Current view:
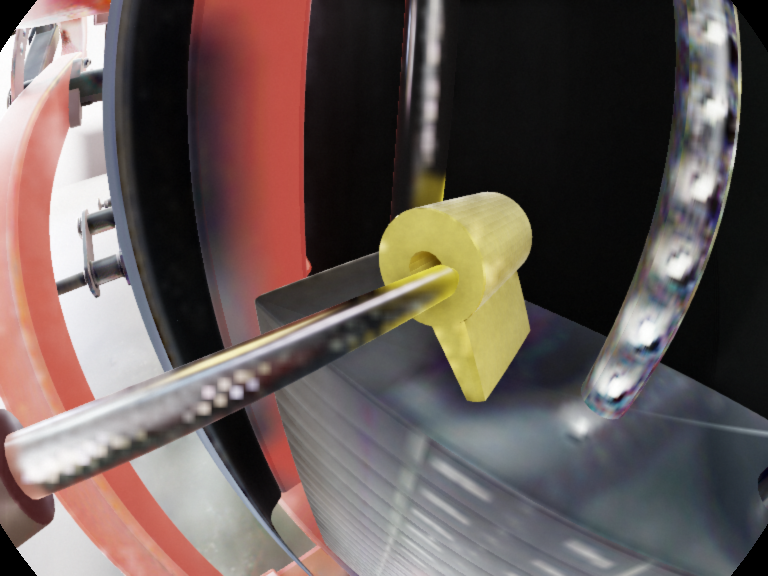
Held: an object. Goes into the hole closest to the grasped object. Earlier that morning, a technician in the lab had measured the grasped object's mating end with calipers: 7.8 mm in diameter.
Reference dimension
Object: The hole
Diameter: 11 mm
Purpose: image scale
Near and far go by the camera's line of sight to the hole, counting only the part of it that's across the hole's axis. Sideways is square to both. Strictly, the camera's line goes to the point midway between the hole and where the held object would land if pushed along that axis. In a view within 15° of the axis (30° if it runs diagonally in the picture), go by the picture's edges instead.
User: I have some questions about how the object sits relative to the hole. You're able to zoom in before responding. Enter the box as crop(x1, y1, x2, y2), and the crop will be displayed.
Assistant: crop(360, 180, 520, 340)
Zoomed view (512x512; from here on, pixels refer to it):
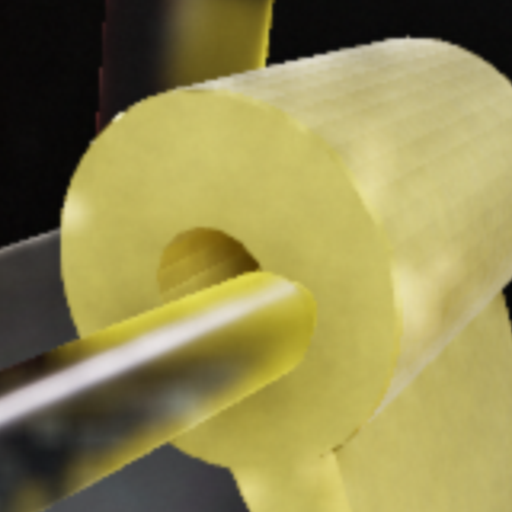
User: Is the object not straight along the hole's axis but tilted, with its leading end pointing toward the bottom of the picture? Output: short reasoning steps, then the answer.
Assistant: Leading end at (295, 308)
30 mm back along its center line: (37, 431)
If it were straight, that would be at (42, 473)
The difference has a component of 38.9 px toward the top of the picture
At about 17.8 px/mm, that's 38.9 / 17.8 = 2.2 mm
Its back end leans asin(2.2 / 30) = 4° that way, so its leading end points toward the bottom of the picture
Answer: yes
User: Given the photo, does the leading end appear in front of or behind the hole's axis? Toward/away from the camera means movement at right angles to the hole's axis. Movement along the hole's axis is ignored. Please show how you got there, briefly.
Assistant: Leading end at (295, 308), hole at (211, 291)
Gap along the axis ≈ 1.2 mm
Pushed straight in, it lands at (302, 303)
Its miss has a component of 71.4 px toward the viewer
Scale that way ≈ 9.87 px/mm
Offset = 71.4 / 9.87 = 7.2 mm
Answer: in front
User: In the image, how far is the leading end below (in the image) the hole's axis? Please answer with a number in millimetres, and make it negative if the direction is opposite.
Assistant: 4.7
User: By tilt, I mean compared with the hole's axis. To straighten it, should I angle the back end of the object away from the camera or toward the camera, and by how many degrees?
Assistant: Away from the camera, 3 degrees
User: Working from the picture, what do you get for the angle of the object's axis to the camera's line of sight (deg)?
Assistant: 32 degrees
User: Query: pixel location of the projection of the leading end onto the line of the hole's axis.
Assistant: (204, 295)
